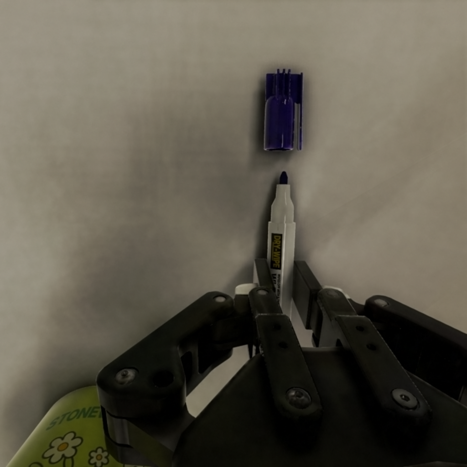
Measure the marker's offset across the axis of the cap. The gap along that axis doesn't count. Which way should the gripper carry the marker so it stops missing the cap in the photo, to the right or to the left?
It should carry it to the left.
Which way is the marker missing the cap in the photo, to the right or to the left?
It's missing it to the right.
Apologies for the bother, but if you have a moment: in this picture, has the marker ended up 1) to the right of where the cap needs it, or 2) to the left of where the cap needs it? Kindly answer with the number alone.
1
